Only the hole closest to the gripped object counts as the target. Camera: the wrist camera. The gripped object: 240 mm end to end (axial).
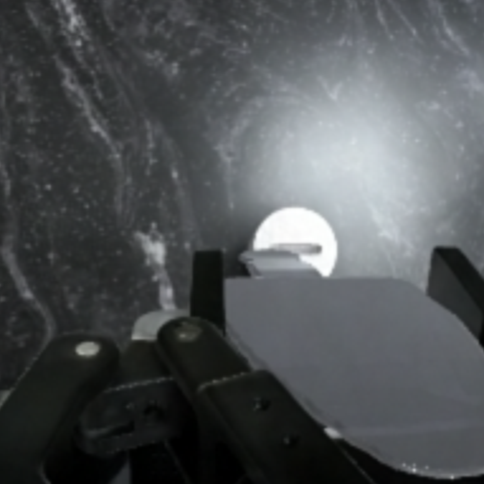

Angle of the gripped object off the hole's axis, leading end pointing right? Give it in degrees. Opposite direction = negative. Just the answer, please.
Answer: 1
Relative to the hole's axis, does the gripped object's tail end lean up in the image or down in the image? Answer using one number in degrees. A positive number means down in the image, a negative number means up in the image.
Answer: 12
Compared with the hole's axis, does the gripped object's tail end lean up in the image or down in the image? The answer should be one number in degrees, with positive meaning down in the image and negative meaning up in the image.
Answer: 12
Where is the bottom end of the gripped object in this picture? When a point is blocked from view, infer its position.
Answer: (265, 251)
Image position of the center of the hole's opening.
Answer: (295, 249)
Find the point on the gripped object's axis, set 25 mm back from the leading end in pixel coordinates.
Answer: (271, 257)
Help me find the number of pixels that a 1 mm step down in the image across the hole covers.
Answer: 2.0
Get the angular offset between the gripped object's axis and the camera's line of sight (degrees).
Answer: 9
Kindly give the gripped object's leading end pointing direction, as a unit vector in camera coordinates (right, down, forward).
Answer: [0.01, -0.02, 1.00]
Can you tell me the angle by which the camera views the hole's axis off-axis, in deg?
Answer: 12
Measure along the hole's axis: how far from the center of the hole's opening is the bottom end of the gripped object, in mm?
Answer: Can't tell exactly from nearly end-on: roughly 0 to 22 mm. A look from the side would help.
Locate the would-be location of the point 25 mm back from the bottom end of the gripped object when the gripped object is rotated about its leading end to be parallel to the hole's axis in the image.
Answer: (272, 245)
